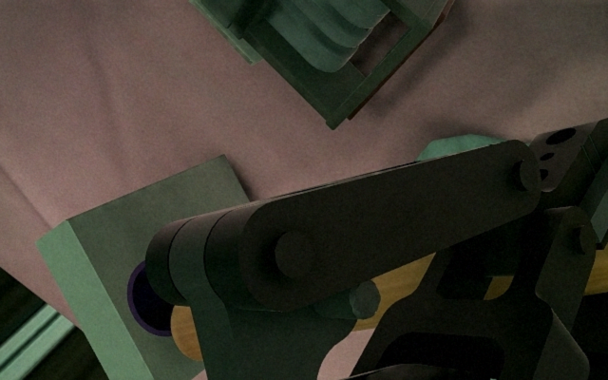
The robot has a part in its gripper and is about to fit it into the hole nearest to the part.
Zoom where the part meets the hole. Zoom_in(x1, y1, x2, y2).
zoom_in(70, 200, 250, 380)
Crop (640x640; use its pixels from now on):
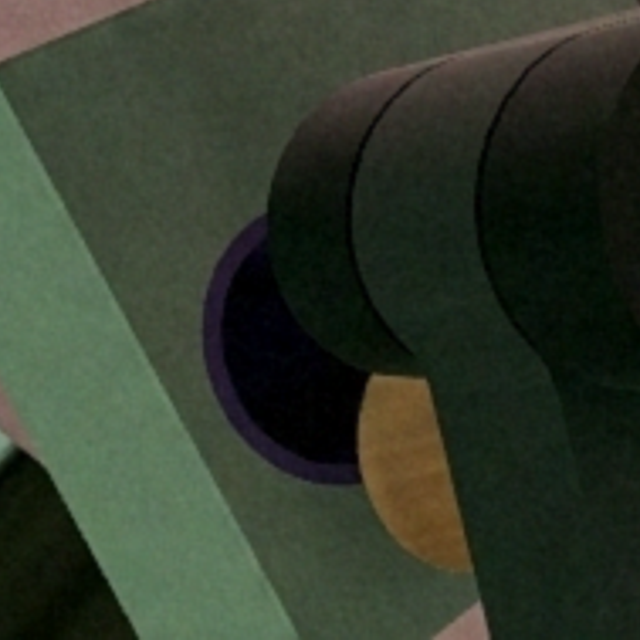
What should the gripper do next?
Swing the part's rear end 4° toward the top of the picture and 4° toward the viewer, pivoting on its leading end. Move the part 15.4 mm toward the top of the picture. Then push it straight in.
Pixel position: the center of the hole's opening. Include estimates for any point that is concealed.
(335, 339)
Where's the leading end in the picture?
(451, 444)
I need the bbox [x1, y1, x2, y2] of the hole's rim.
[221, 218, 440, 464]
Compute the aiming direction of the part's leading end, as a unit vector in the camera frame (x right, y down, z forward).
[-0.75, 0.29, 0.60]
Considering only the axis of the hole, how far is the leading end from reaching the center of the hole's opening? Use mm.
14.7 mm
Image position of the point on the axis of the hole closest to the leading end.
(406, 309)
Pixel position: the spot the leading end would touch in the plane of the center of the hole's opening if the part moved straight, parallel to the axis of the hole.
(378, 469)
